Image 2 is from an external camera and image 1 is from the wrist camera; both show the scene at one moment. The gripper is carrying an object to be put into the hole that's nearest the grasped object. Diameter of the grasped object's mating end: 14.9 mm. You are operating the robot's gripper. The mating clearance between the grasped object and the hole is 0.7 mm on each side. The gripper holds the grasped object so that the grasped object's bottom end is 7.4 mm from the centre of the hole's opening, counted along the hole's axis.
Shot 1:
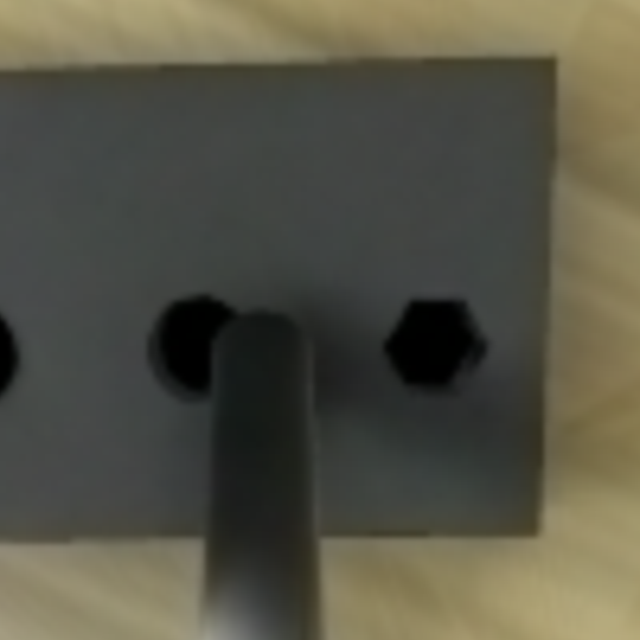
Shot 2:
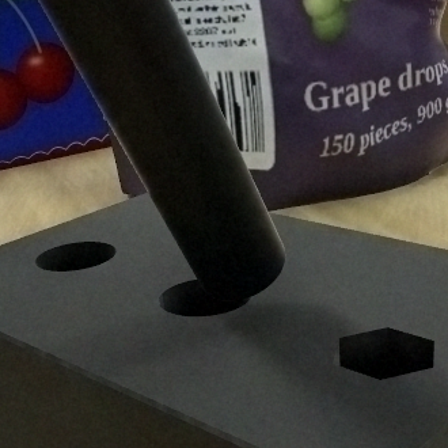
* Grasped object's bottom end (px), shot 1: [261, 353]
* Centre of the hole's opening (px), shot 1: [199, 350]
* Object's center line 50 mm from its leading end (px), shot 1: [262, 552]
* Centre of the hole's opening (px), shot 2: [205, 296]
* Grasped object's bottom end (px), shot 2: [243, 268]
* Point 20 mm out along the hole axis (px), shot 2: [194, 186]
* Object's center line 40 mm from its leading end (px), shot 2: [140, 68]
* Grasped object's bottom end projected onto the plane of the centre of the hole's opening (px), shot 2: [247, 309]
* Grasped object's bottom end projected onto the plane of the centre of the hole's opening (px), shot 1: [263, 350]

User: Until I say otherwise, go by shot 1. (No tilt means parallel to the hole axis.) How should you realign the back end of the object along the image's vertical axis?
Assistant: Tilt it up

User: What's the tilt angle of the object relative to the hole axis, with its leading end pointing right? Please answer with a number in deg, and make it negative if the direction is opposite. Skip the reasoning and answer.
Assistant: -2

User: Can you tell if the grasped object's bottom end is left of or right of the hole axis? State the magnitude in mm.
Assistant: Right, 9.9 mm

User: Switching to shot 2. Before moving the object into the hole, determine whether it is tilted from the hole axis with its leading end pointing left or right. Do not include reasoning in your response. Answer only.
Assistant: Right

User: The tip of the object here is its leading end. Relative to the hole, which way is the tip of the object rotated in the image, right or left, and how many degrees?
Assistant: Right, 18 degrees
